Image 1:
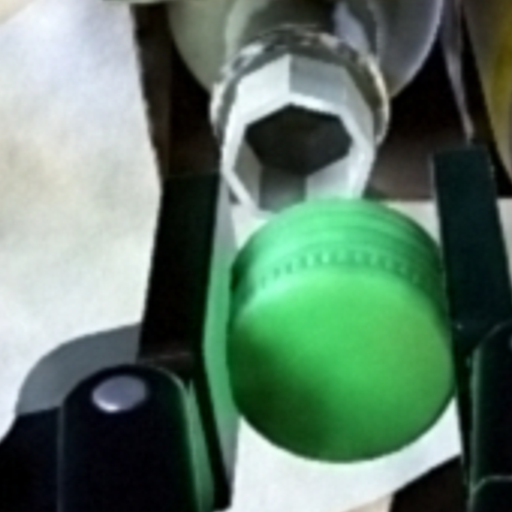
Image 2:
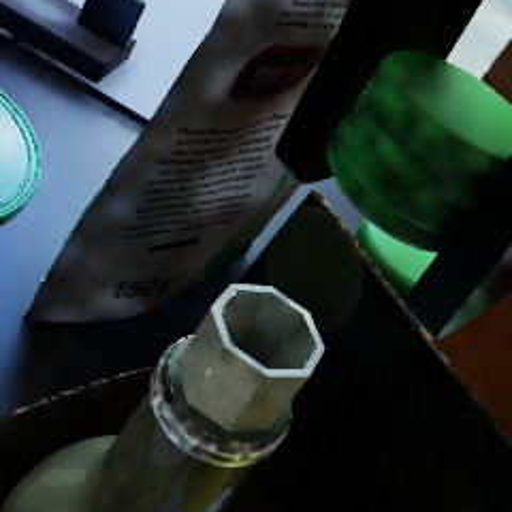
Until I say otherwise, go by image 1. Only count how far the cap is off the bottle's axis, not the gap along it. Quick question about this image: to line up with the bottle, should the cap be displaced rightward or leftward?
It should be displaced leftward.
